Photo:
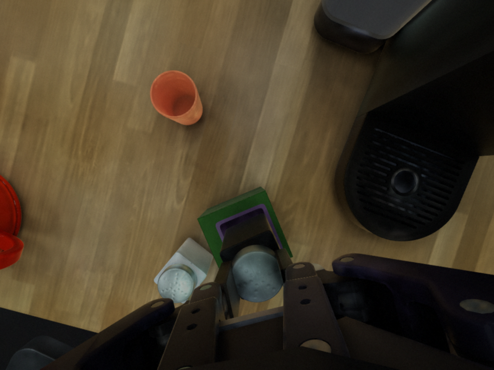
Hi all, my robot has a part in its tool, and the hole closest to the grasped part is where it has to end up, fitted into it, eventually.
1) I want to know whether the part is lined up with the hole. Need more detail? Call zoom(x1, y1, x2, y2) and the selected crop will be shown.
zoom(180, 160, 320, 300)
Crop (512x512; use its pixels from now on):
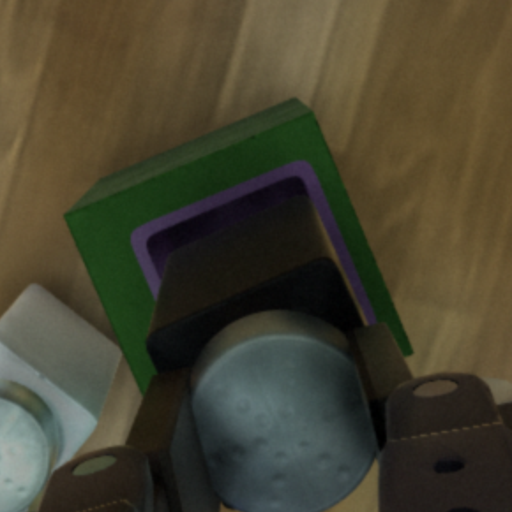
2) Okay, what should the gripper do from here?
Tilt the part's back end 3° toward the camera, pivoting on its leading end. Move the part 3 mm left. Then push it straight in.
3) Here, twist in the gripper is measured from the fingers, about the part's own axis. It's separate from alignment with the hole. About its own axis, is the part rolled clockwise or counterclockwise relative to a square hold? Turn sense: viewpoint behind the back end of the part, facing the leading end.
Counterclockwise
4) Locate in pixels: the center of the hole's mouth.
(254, 282)
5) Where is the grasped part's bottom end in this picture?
(267, 290)
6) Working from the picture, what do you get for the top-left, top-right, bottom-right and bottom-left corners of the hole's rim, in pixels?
(141, 238), (301, 171), (366, 325), (208, 391)
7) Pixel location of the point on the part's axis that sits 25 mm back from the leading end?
(271, 331)
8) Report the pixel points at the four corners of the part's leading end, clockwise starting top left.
(163, 253), (307, 189), (369, 326), (227, 389)
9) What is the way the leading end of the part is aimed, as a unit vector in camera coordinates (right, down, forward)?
[-0.01, -0.10, 0.99]
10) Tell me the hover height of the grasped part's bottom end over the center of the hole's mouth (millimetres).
8
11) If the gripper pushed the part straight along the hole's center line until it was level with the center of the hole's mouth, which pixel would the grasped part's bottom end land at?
(265, 281)
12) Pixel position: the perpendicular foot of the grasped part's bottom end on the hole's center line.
(255, 291)
